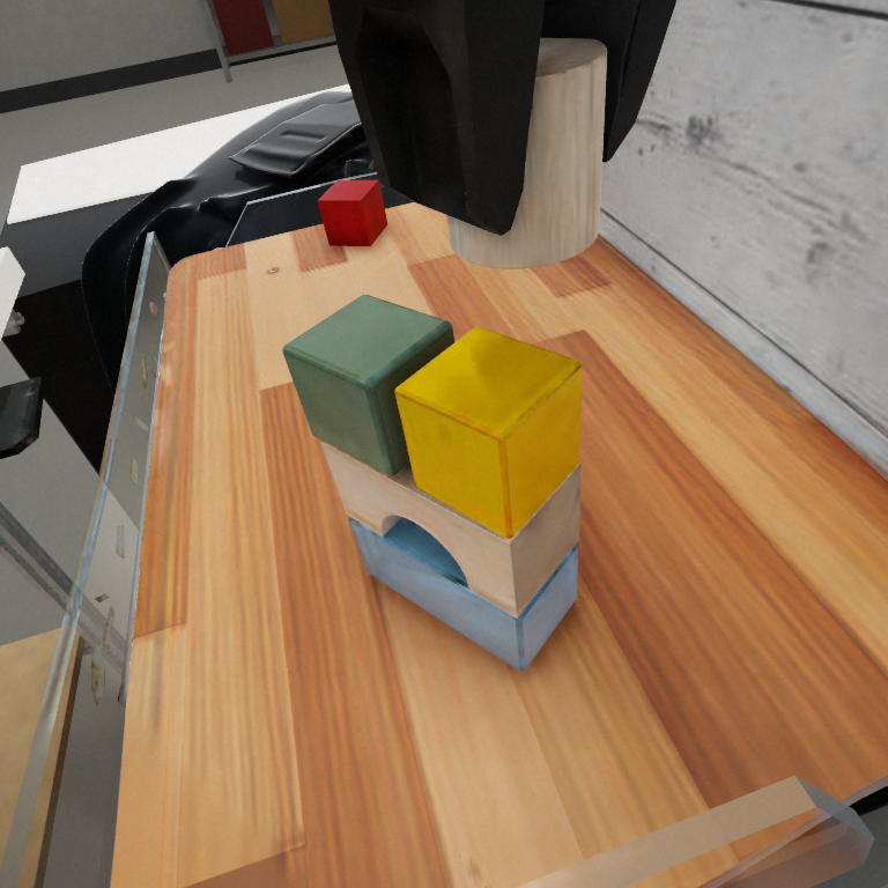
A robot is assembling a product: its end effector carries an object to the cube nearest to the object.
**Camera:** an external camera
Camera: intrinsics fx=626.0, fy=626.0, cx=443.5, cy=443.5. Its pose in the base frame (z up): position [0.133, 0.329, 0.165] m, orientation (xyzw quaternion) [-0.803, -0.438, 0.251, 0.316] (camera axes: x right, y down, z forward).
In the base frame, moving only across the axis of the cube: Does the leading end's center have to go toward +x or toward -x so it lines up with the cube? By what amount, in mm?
7 mm +x

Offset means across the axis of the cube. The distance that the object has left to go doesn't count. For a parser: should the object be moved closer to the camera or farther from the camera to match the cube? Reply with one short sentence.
It should be moved closer to the camera.

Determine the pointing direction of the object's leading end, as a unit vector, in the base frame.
[0.00, 0.00, -1.00]

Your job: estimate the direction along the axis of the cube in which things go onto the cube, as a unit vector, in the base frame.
[0.00, 0.00, -1.00]

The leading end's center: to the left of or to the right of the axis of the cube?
right

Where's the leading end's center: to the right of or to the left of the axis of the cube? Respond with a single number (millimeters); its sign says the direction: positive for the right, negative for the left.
9

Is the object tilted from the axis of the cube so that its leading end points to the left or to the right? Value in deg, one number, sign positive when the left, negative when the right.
0

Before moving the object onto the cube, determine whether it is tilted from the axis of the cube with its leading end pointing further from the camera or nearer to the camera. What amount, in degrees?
0°
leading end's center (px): [523, 234]
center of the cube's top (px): [487, 373]
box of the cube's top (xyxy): [390, 322, 585, 439]
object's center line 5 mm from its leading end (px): [522, 209]
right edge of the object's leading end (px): [598, 226]
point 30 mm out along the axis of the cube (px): [473, 232]
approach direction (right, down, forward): [0.13, 0.73, 0.67]
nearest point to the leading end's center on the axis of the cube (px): [477, 274]
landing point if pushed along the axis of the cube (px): [527, 331]
